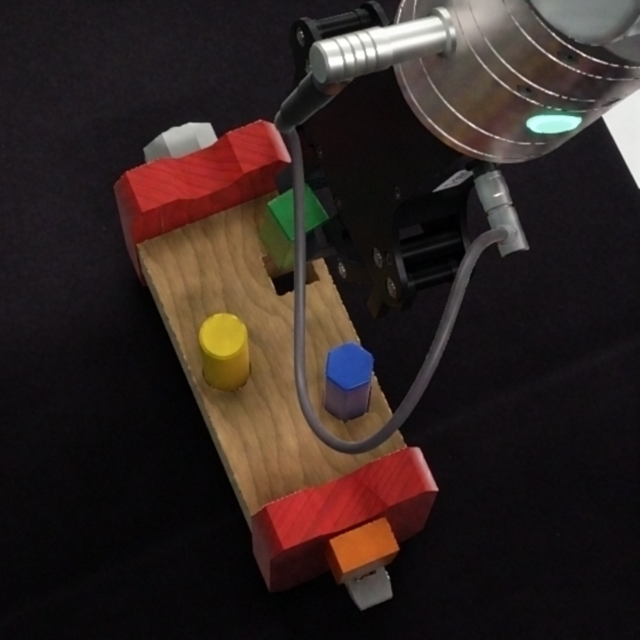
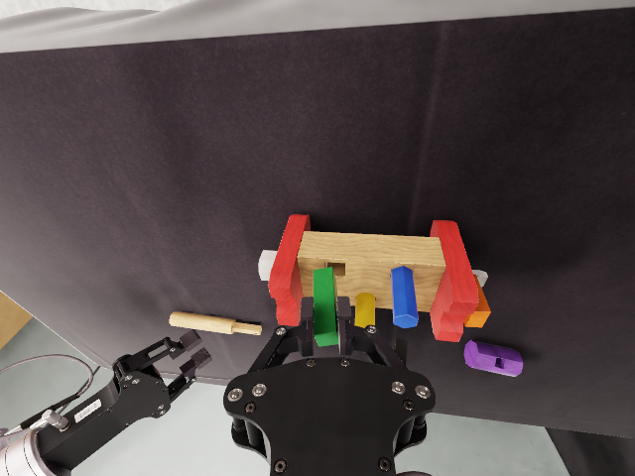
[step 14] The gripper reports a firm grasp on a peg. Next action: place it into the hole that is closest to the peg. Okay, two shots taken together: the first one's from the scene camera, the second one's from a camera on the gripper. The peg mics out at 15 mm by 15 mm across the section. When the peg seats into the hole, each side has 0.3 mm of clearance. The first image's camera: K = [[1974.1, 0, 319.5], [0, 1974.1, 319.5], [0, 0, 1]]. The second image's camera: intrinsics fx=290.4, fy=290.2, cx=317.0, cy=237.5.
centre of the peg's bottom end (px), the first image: [286, 242]
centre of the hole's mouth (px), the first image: [290, 268]
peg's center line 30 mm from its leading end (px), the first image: [292, 226]
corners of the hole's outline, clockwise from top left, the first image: [260, 257], [302, 240], [319, 280], [278, 296]
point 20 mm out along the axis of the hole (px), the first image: [290, 250]
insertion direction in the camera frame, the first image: [-0.02, 0.29, 0.96]
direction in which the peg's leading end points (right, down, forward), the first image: [-0.08, 0.15, 0.99]
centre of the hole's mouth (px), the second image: [335, 269]
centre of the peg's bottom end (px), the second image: [324, 273]
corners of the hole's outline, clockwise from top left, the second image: [324, 262], [345, 263], [345, 276], [325, 275]
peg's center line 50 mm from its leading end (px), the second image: [327, 334]
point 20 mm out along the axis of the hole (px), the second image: [332, 290]
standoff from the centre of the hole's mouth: 6 mm
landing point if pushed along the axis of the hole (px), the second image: [325, 267]
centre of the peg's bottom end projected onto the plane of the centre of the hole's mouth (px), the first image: [286, 248]

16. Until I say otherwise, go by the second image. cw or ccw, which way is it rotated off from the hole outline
ccw

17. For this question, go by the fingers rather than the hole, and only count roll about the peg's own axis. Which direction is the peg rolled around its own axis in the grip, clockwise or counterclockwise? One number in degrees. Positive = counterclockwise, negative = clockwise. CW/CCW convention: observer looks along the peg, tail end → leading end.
13

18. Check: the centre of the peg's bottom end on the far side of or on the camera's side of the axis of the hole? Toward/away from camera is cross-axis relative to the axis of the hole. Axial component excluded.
camera's side

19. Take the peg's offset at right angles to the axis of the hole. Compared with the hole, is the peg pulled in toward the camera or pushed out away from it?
Pulled in

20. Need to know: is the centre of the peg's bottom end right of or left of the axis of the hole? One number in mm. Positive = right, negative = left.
-7

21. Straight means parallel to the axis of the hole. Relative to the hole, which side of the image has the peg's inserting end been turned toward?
Left

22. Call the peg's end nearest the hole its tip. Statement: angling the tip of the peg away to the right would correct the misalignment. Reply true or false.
true
